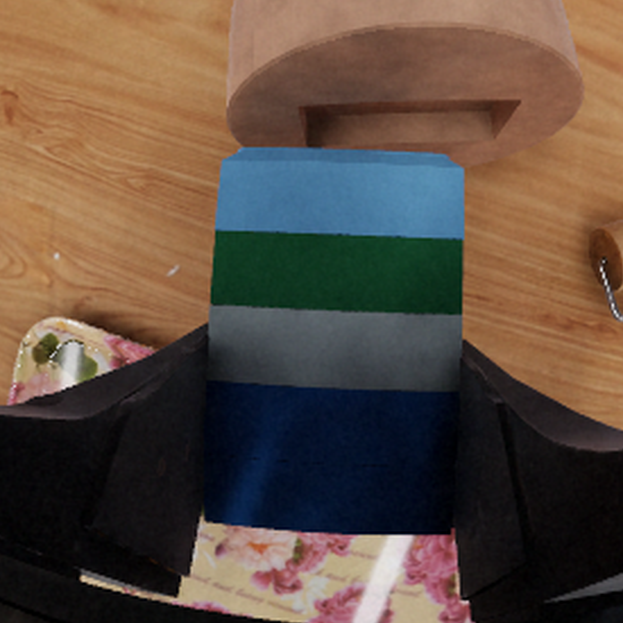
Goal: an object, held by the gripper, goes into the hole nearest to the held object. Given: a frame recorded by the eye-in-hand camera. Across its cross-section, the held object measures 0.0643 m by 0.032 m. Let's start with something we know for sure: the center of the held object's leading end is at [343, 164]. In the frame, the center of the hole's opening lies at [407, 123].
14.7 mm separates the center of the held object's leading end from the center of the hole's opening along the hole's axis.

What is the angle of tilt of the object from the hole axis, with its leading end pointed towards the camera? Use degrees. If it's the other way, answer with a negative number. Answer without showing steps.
-0.5
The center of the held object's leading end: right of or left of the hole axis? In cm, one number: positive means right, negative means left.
-2.01
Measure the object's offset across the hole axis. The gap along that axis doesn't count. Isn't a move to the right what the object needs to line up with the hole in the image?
Yes
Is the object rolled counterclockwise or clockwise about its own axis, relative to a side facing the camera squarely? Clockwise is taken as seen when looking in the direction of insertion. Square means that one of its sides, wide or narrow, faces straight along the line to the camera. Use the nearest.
counterclockwise
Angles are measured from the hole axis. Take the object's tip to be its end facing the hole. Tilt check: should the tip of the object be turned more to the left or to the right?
left
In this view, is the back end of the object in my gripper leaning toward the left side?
Yes
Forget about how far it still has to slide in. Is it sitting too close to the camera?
Yes
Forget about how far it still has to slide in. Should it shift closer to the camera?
No
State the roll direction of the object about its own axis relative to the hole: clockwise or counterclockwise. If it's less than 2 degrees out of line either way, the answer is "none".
none
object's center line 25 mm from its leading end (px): [339, 248]
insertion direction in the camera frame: [-0.06, -0.98, 0.16]
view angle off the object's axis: 71.0 degrees
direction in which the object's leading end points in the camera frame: [0.04, -0.99, 0.17]
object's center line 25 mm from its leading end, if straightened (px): [348, 248]
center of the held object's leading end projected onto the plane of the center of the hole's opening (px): [341, 118]
